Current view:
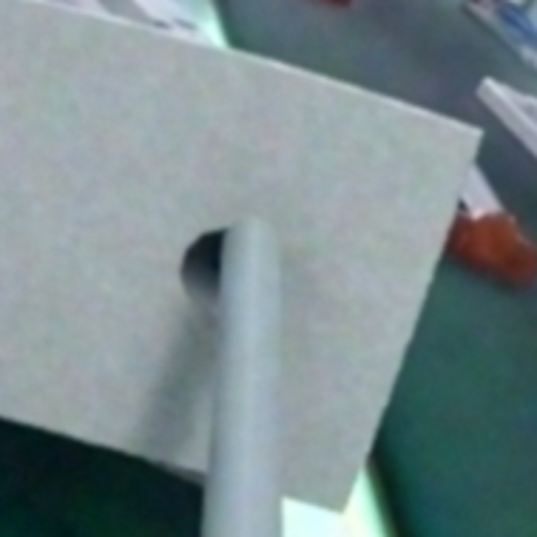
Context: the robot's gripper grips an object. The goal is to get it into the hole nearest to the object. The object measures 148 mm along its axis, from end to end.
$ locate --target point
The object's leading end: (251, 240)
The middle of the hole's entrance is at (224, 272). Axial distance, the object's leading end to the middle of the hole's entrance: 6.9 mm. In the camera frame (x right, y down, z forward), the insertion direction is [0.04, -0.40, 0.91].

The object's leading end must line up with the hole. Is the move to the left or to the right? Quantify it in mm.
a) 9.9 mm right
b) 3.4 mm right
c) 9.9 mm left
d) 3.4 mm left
d

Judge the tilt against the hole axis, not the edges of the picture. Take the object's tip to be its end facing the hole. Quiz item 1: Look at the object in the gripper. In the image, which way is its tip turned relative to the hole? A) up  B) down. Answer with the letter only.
A

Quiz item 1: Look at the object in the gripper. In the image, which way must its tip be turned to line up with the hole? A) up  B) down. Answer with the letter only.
B

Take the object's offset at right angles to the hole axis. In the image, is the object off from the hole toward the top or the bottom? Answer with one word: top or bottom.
top

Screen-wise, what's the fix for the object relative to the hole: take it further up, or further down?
Take it further down on the screen.

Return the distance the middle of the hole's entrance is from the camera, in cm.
14.7 cm

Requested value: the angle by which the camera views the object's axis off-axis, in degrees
27°

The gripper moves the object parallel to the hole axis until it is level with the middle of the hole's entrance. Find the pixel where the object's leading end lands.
(250, 232)

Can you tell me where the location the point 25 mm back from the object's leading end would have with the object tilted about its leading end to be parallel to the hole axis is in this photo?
(255, 281)
